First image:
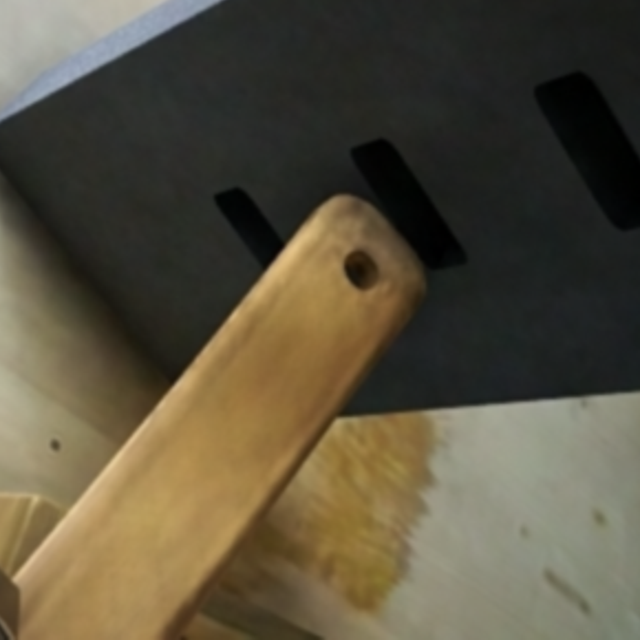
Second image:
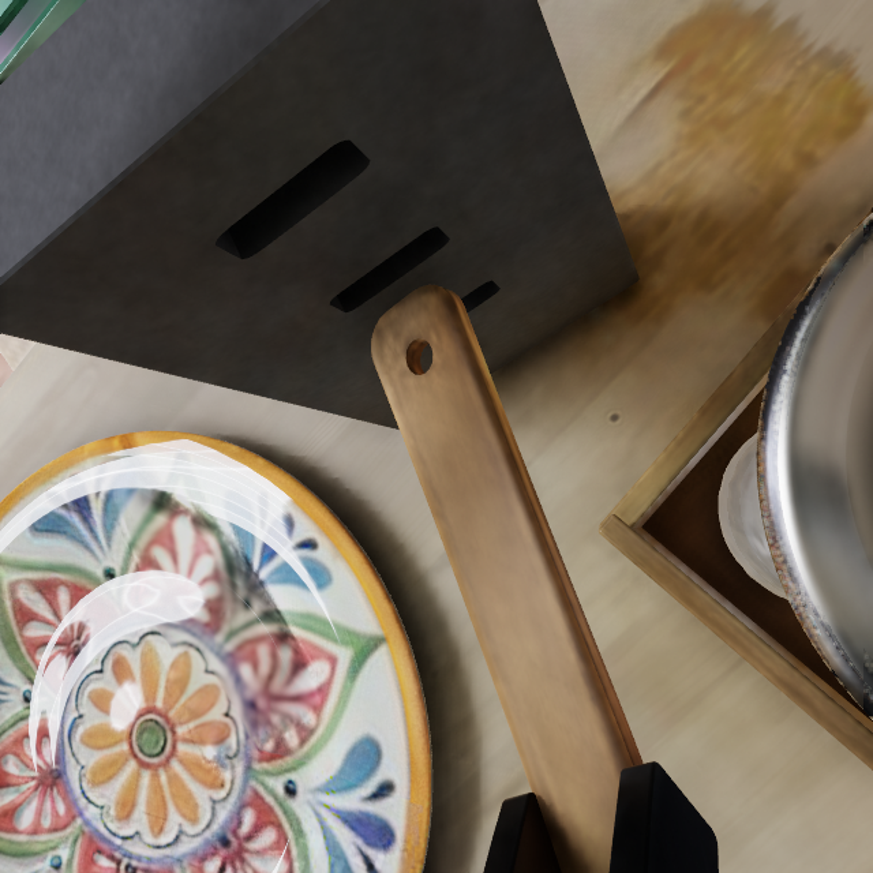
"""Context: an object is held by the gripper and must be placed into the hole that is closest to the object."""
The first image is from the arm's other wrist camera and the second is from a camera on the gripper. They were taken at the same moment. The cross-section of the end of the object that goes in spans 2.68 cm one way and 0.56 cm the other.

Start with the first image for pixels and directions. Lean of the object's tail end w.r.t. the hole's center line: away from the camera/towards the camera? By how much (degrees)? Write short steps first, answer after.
If it were straight, the object would be seen about 48° from end-on
It's seen about 41° from end-on
Its tail end leans 48 - 41 = 7° towards the camera, so its leading end points away from the camera
Answer: towards, 7 degrees
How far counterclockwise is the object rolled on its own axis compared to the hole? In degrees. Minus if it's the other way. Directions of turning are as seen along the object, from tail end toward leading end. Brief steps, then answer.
Across its leading end, its midline runs from (351, 197) to (419, 270)
Matched to the hole, that would run from (360, 192) to (409, 275)
So it's rolled about 15° counterclockwise
Answer: 15
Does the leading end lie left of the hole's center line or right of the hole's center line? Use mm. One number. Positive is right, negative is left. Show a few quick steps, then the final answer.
Leading end at (385, 234), hole at (408, 206)
Gap along the axis ≈ 9.3 mm
Pushed straight in, it lands at (405, 205)
Its miss has a component of 3.5 px left
Scale that way ≈ 5.0 px/mm
Offset = 3.5 / 5.0 = 0.7 mm
Answer: -0.7
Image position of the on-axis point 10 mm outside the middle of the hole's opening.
(387, 237)
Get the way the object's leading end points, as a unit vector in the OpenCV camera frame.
[0.55, -0.55, 0.63]
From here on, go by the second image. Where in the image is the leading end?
(405, 304)
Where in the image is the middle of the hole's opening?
(389, 271)
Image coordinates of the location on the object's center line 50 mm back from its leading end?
(478, 494)
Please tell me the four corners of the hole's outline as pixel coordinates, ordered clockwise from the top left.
(325, 302), (435, 224), (452, 241), (348, 314)
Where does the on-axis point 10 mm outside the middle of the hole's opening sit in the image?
(407, 305)
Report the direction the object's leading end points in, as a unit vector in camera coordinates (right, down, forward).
[-0.33, -0.89, 0.31]
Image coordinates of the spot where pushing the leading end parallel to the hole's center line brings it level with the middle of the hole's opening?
(389, 273)
